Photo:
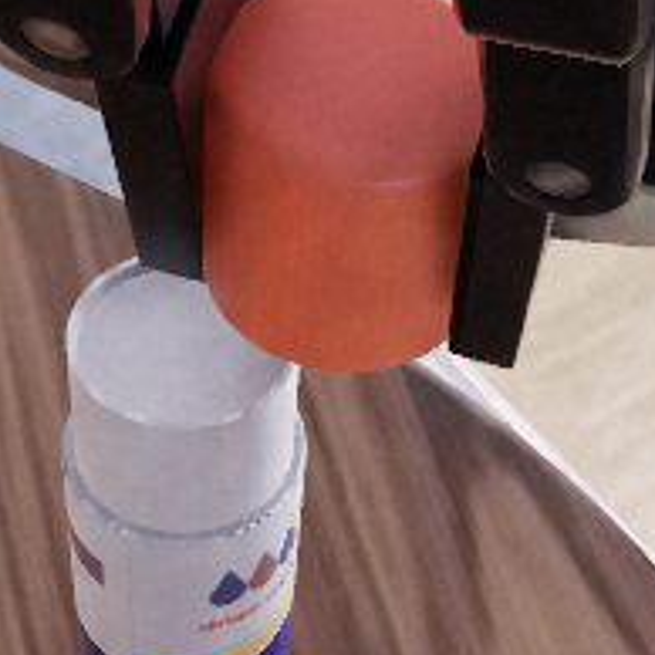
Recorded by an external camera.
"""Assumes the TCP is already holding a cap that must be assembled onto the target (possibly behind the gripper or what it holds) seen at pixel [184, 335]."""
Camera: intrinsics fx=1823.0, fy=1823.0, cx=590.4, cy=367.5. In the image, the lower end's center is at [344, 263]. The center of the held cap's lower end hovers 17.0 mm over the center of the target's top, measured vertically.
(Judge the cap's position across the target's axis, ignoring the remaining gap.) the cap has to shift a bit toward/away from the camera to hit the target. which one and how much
away, 4 mm

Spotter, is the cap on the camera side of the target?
Yes

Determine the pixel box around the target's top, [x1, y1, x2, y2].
[66, 250, 300, 428]

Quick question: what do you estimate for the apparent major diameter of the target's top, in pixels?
234 px

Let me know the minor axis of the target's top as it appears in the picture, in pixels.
178 px

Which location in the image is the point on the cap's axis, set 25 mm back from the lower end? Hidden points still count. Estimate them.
[359, 74]

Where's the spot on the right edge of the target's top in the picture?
[301, 341]

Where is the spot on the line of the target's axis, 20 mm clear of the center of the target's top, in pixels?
[184, 204]

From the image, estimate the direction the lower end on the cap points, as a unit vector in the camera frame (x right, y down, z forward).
[-0.16, 0.61, 0.78]

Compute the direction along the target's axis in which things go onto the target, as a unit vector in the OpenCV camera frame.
[-0.17, 0.61, 0.77]

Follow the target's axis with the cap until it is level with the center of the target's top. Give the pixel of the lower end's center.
[333, 370]

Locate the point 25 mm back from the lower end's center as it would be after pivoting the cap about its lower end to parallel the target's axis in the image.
[363, 73]

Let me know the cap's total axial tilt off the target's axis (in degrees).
1°
